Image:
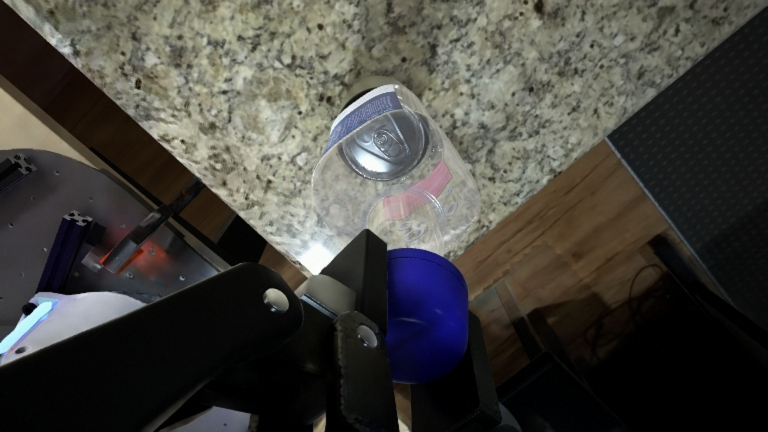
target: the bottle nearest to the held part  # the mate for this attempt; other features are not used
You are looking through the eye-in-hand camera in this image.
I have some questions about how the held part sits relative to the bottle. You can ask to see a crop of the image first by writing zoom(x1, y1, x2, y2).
zoom(280, 130, 530, 380)
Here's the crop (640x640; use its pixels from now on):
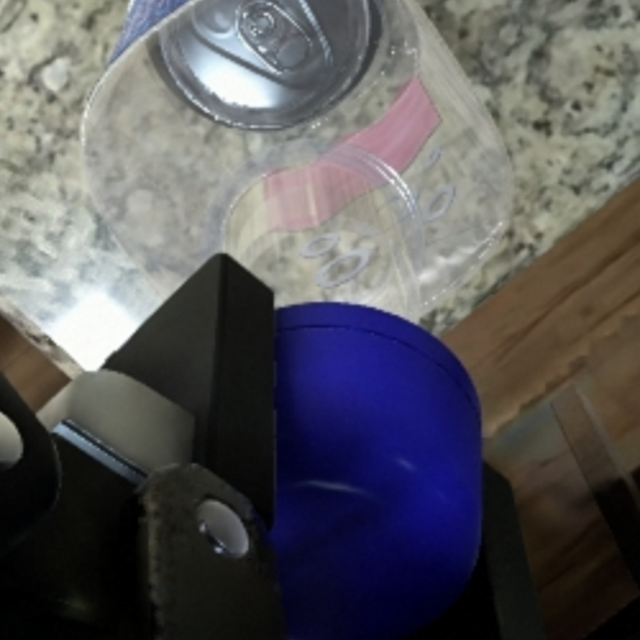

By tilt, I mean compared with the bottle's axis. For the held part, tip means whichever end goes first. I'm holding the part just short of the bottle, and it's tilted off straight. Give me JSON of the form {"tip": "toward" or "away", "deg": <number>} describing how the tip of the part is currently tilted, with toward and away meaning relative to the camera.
{"tip": "toward", "deg": 12}

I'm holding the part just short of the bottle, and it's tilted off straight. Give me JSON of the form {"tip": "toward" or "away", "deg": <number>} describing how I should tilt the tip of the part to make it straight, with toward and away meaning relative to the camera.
{"tip": "away", "deg": 12}

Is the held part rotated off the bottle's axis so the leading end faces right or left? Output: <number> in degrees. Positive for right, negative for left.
10

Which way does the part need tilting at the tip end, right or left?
Left

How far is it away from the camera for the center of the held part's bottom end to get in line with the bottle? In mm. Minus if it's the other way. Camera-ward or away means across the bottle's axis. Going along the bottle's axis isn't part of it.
0.4

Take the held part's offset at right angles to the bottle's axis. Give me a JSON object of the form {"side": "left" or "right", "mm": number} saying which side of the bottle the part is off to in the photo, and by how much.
{"side": "left", "mm": 0.8}

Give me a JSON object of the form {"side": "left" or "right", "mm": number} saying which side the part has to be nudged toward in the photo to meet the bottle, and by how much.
{"side": "right", "mm": 0.8}
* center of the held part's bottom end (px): [334, 416]
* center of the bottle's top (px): [322, 308]
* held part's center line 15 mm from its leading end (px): [324, 521]
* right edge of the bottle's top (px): [421, 290]
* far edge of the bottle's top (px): [337, 396]
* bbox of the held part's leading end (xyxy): [191, 299, 481, 519]
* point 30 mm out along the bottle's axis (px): [343, 424]
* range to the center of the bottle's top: 16.3 cm
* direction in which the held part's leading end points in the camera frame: [0.11, -0.54, 0.83]
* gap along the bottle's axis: 28.9 mm
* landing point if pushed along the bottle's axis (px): [315, 306]
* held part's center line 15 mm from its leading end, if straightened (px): [347, 493]
